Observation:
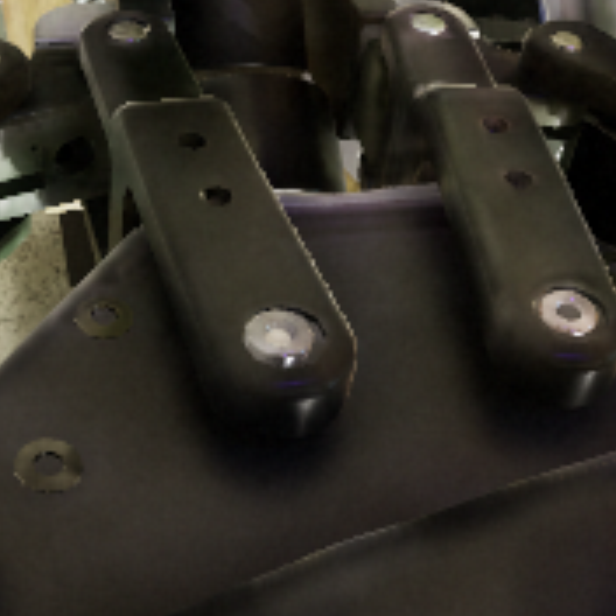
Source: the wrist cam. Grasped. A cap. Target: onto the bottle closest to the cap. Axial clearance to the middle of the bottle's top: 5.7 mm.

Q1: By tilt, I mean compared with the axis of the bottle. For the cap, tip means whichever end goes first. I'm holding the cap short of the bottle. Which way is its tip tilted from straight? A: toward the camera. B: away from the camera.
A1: B
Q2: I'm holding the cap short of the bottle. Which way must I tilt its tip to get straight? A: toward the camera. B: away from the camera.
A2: A
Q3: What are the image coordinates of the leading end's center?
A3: (237, 114)
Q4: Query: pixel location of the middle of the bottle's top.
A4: (230, 79)
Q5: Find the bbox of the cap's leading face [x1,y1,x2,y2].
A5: [143, 69, 332, 153]
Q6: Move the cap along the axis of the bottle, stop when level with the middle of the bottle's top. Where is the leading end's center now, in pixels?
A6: (235, 79)
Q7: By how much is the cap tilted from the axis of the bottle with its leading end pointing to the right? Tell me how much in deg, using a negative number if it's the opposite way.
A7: -2.6
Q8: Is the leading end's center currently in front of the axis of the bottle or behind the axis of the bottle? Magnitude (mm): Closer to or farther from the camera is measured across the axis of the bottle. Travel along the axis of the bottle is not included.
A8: Can't tell exactly from this view: probably between 13.0 mm in front and 3.0 mm behind. I'd look again from closer, or from another side.
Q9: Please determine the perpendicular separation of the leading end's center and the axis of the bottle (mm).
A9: 0.8
